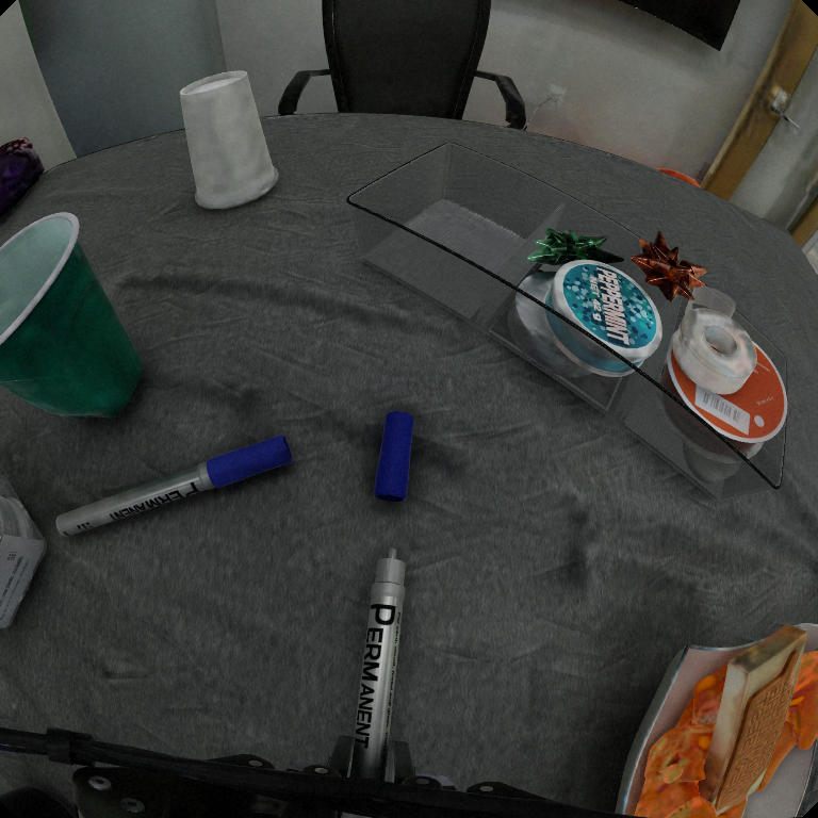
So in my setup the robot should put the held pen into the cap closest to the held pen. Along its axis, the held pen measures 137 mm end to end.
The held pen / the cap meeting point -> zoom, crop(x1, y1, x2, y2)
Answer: crop(290, 450, 500, 660)
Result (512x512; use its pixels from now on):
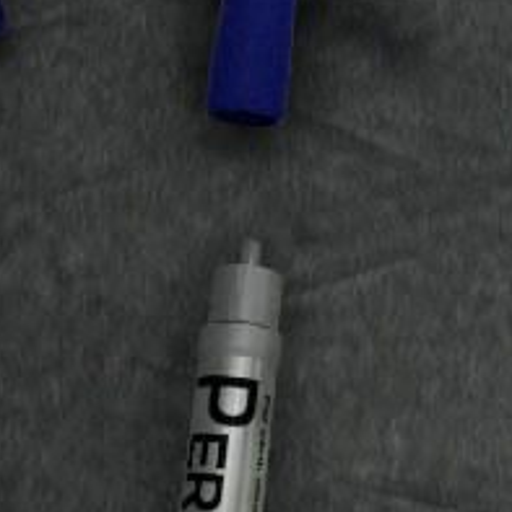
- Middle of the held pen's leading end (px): [252, 238]
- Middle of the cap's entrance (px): [244, 118]
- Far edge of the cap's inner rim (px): [243, 125]
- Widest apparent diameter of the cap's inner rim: 69 px
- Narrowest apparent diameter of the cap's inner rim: 14 px
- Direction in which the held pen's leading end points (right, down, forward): [0.09, -0.75, 0.66]
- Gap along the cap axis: 25.8 mm
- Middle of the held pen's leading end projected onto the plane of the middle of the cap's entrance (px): [267, 110]

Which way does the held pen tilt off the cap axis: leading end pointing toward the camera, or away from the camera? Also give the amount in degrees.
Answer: 16° away

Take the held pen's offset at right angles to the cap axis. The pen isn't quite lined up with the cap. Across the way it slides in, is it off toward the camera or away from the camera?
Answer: toward

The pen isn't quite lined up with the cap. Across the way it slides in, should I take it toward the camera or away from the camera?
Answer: away

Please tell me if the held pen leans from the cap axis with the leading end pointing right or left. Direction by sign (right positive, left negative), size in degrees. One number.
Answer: 0
